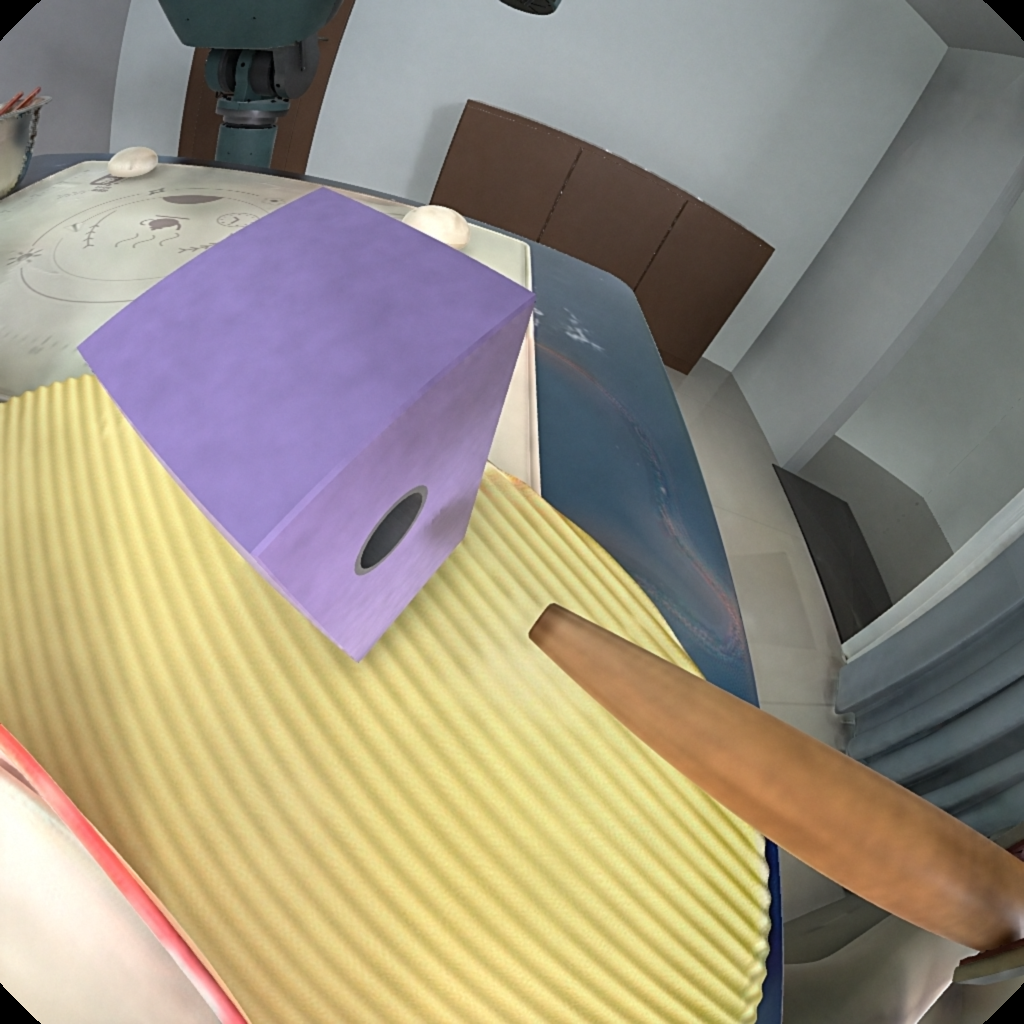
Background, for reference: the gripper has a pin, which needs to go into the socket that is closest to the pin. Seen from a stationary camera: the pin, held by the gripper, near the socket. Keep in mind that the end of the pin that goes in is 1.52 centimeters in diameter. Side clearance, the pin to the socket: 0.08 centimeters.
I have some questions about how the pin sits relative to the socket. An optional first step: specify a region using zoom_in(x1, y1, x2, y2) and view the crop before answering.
zoom_in(320, 280, 800, 760)
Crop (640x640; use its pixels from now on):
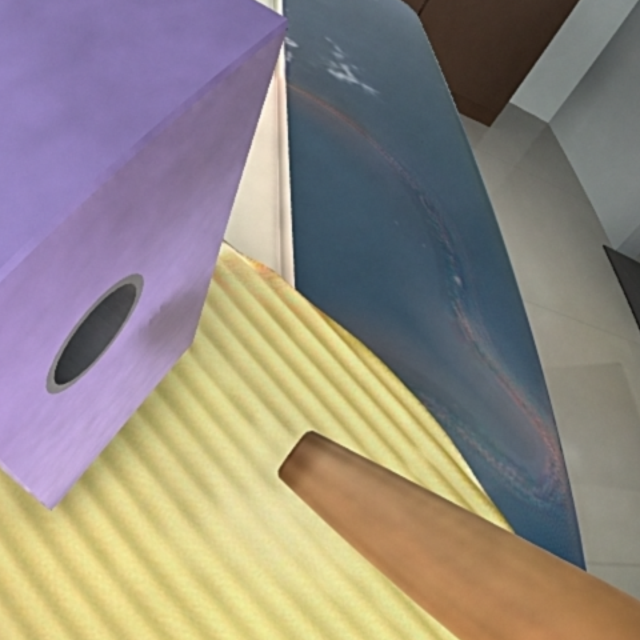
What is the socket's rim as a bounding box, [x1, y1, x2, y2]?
[53, 283, 136, 384]
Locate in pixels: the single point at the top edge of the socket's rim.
(135, 285)
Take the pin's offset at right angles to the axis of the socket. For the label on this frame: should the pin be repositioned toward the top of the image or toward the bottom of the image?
Bottom
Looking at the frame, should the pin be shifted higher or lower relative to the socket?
Lower
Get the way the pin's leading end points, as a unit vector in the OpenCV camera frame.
[-0.80, -0.56, 0.22]
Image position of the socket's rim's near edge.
(80, 324)
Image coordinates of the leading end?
(292, 451)
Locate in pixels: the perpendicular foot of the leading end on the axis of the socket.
(279, 475)
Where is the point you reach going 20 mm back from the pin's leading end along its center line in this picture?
(409, 534)
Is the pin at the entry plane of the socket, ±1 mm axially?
No
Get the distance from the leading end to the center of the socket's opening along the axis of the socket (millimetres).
30
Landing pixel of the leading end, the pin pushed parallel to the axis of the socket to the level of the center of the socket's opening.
(121, 321)
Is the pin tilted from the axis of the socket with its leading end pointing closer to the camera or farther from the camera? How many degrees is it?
7.5° farther
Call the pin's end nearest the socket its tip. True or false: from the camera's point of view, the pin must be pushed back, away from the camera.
False
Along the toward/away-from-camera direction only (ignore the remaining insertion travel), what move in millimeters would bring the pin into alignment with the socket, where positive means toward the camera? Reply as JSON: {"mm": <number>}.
{"mm": 6}
